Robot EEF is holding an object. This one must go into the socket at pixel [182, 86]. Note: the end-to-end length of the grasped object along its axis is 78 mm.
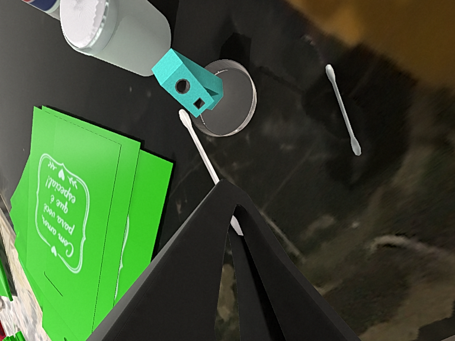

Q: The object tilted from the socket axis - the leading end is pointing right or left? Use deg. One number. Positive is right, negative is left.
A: 3
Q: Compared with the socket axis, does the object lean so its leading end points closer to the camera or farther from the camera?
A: Closer
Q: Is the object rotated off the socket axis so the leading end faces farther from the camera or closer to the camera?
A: Closer
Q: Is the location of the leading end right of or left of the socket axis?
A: Left
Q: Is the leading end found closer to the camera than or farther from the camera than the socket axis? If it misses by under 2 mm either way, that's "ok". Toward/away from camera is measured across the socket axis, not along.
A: Closer
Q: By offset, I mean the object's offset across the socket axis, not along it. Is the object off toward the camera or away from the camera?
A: toward the camera
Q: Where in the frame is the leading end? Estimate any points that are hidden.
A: (181, 110)
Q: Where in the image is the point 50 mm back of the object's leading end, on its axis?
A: (214, 176)
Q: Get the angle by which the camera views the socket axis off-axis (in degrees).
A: 31 deg
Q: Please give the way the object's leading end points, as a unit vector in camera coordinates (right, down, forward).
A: [-0.42, -0.76, 0.50]
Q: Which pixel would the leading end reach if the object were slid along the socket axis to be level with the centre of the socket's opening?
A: (168, 88)
